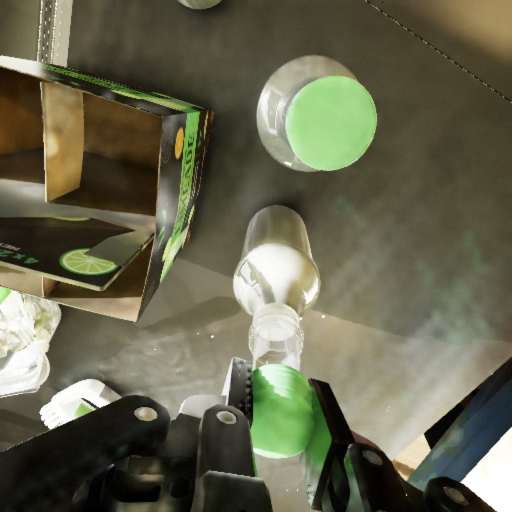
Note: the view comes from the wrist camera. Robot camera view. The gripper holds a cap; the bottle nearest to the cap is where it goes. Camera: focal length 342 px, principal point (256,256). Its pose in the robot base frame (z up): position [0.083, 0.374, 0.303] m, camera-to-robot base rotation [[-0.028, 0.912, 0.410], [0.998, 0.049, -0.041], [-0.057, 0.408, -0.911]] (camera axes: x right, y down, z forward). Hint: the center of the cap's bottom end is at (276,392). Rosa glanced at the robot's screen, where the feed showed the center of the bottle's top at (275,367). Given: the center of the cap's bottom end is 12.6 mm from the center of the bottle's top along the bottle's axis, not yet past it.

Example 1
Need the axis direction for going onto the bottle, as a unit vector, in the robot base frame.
[0.00, 0.00, -1.00]
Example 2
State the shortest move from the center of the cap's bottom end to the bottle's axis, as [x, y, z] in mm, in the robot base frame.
[-0.1, -0.2, 0.0]
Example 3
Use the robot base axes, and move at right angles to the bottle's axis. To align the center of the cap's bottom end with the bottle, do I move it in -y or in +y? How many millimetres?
0.2 mm -y
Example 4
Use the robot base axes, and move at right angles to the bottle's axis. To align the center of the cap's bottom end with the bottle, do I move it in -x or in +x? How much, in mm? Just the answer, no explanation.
0.1 mm -x
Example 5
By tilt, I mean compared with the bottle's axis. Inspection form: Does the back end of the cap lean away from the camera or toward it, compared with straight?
The back end leans 5° toward the camera.
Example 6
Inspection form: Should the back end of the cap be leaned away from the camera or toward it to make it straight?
The back end should be leaned 5° away from the camera.
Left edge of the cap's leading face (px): (242,391)
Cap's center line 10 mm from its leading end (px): (276,412)
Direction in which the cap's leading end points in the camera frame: [0.05, -0.33, 0.94]
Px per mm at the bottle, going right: 2.5
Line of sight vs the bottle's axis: 42°
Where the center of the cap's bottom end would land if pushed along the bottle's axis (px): (276,367)
